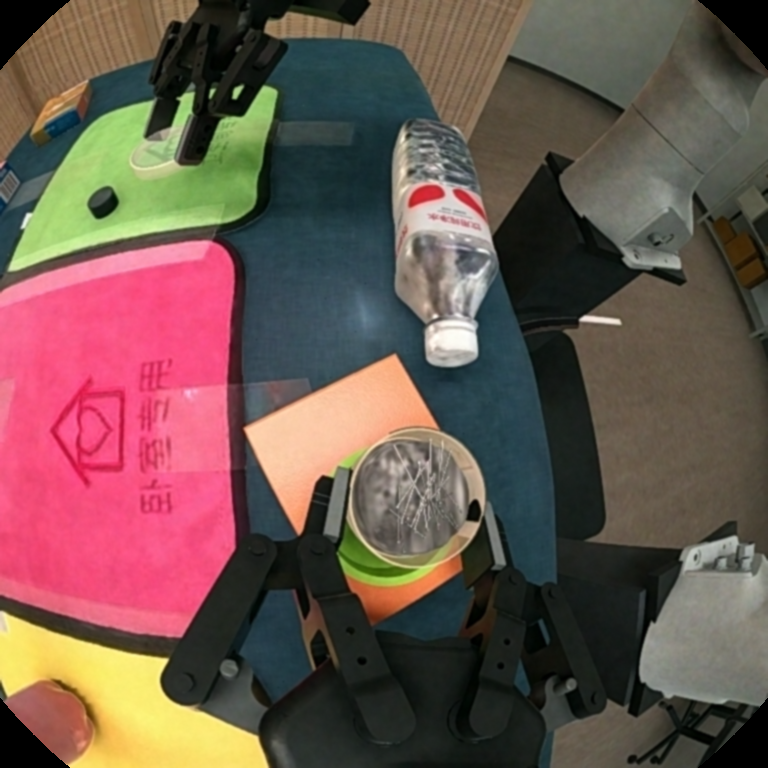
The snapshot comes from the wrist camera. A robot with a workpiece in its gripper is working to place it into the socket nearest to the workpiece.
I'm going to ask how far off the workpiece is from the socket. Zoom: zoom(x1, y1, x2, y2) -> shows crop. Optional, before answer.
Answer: zoom(280, 320, 560, 600)
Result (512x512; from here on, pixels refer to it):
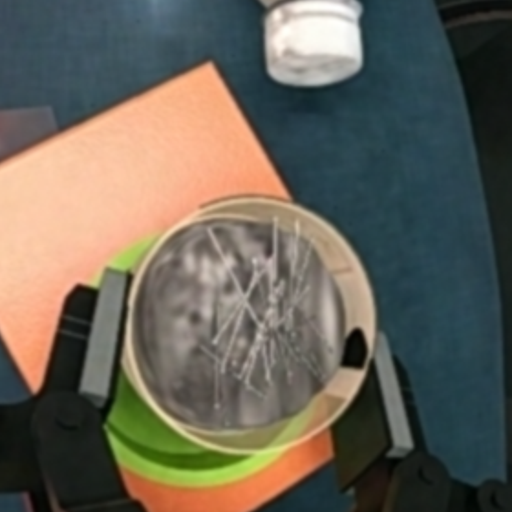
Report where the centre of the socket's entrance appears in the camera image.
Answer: (202, 359)
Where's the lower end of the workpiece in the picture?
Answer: (228, 324)
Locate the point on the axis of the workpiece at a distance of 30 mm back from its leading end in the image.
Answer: (266, 326)
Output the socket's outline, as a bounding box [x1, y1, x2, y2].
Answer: [83, 244, 312, 470]
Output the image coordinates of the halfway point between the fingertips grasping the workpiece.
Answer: (237, 333)
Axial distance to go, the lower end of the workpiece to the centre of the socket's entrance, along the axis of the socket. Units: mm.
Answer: Unclear from nearly end-on: roughly 0 to 12 mm. A side view would help.
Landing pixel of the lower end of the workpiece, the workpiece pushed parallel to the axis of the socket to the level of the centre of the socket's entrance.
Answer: (224, 324)
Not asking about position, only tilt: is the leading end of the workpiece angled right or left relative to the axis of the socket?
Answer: Left
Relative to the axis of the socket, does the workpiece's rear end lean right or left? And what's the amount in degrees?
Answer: Right, 2 deg
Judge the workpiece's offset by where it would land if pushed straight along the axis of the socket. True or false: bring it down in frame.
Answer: True
